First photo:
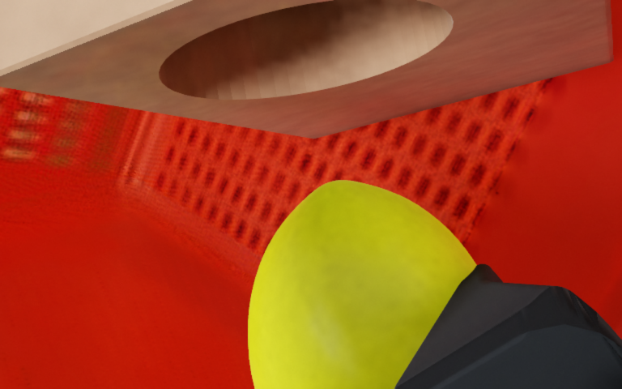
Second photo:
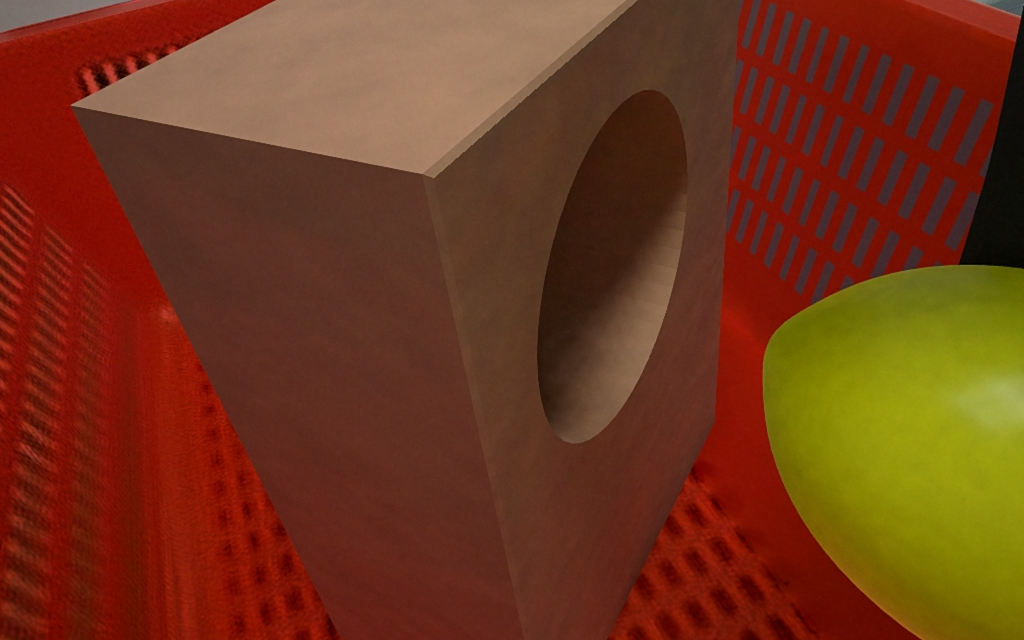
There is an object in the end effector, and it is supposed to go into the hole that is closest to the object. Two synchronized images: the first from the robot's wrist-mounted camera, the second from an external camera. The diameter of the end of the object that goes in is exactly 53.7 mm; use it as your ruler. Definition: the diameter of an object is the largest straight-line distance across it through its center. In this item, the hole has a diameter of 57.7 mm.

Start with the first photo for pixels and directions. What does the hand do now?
Swing the object's tail end 4° to the left and 17° nearer to the camera, pivoting on its leading end. Move the object 5.0 mm nearer to the camera. Then slide it straight in.
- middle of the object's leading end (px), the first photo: (331, 182)
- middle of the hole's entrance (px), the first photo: (306, 58)
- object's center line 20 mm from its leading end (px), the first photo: (355, 272)
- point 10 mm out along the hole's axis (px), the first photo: (315, 107)
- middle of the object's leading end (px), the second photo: (770, 338)
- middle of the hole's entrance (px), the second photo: (623, 272)
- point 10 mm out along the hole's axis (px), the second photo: (682, 286)
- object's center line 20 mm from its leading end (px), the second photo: (897, 405)
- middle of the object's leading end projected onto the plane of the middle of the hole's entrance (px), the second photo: (620, 301)
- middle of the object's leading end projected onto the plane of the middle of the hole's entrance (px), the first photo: (310, 64)
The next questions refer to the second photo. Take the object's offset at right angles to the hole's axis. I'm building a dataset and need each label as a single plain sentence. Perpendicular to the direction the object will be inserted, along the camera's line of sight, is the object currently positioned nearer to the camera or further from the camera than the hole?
It is positioned further from the camera.
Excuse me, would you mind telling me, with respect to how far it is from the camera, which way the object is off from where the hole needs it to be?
Too far from the camera
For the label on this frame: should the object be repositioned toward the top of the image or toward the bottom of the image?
Top
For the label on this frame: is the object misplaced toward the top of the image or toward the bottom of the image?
Bottom
